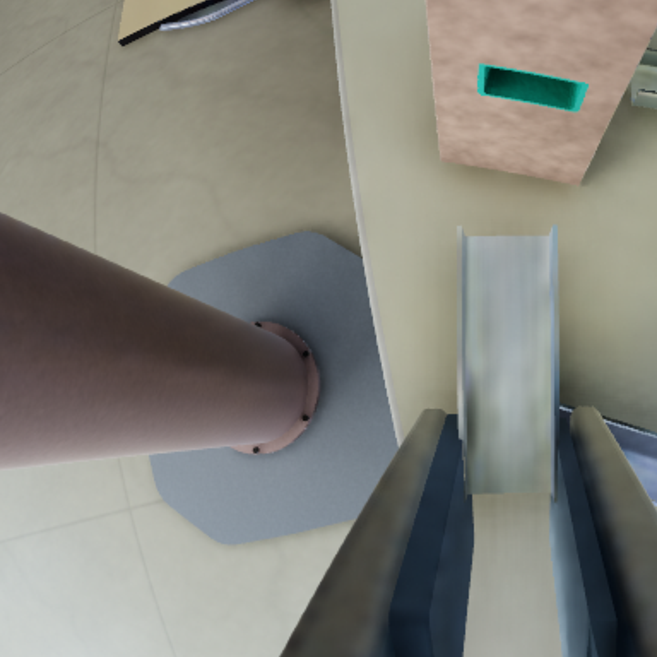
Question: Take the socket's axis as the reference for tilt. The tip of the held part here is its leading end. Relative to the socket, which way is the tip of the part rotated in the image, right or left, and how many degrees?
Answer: Left, 10.5 degrees
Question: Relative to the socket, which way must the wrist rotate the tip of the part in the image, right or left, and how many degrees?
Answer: Right, 10.5 degrees
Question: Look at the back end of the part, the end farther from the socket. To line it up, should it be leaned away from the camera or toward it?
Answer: Toward it
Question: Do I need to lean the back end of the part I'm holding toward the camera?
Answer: Yes.
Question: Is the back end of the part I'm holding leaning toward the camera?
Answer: No.
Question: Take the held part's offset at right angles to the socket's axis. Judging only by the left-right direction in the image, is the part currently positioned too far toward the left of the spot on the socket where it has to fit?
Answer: No
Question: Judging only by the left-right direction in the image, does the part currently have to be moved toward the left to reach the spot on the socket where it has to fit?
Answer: Yes
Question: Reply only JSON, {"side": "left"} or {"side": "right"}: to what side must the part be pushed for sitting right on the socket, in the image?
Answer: {"side": "left"}
